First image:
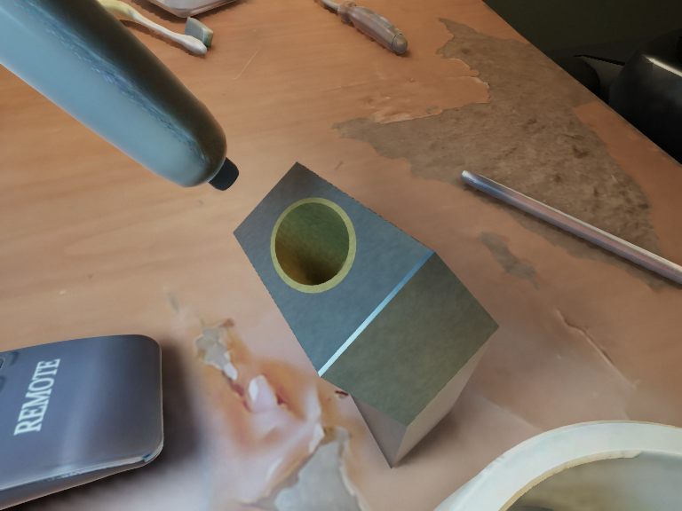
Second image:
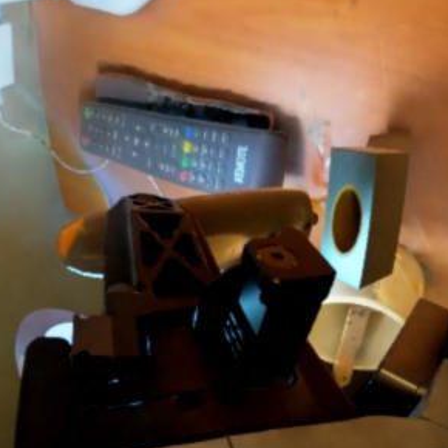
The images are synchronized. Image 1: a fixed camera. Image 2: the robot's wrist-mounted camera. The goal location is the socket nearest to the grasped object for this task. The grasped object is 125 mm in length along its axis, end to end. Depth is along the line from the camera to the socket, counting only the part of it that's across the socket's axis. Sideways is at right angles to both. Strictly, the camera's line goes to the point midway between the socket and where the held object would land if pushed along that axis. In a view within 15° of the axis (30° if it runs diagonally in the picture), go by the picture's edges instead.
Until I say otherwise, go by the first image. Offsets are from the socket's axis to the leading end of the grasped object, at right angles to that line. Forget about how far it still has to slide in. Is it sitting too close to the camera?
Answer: No

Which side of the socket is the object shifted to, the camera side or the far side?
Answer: The far side, 5.6 mm.

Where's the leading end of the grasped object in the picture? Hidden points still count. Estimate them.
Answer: (230, 180)

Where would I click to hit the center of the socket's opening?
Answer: (308, 239)

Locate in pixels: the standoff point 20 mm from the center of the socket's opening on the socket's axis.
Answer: (254, 193)

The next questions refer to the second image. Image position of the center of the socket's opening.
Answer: (346, 222)

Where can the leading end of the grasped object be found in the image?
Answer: (314, 218)

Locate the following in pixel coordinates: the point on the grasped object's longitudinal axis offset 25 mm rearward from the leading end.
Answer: (277, 224)

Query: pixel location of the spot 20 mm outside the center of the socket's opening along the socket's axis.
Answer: (322, 227)

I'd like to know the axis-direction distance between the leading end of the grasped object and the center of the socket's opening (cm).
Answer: 2.47

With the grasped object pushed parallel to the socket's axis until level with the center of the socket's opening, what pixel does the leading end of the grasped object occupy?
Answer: (345, 212)

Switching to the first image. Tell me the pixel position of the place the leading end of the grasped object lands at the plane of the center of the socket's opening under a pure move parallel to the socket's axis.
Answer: (297, 237)
